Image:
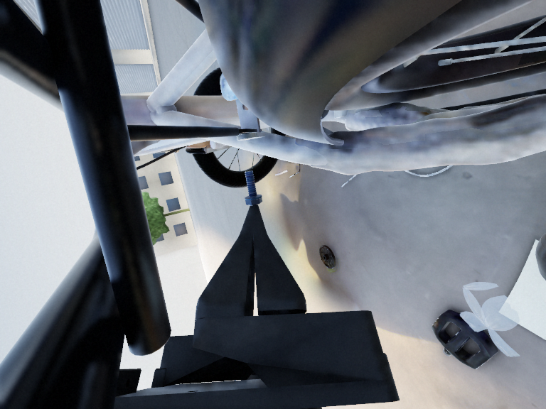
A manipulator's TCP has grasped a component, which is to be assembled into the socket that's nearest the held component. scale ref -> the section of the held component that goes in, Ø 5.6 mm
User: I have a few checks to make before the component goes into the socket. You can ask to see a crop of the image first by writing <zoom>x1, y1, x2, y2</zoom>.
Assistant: <zoom>190, 120, 300, 230</zoom>
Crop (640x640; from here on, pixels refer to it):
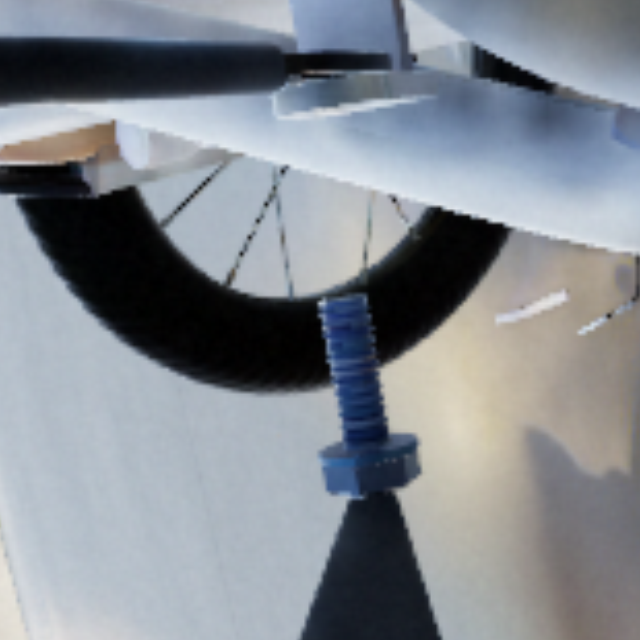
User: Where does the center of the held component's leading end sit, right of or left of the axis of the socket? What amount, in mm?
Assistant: left, 2.3 mm
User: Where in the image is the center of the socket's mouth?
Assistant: (331, 109)
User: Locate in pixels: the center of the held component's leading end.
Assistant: (342, 298)
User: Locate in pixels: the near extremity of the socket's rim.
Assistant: (331, 107)
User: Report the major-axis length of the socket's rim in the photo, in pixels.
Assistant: 66 px
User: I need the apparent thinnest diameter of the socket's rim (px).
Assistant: 4 px
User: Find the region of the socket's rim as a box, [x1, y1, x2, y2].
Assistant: [299, 104, 364, 114]
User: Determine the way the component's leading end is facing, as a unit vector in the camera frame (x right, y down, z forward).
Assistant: [-0.15, -0.96, -0.24]
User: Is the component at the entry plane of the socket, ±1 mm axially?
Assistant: no
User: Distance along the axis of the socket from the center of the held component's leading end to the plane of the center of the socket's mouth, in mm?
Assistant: 20.3 mm
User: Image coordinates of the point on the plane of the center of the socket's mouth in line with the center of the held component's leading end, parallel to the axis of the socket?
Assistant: (310, 113)
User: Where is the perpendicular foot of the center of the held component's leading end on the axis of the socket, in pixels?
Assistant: (363, 296)
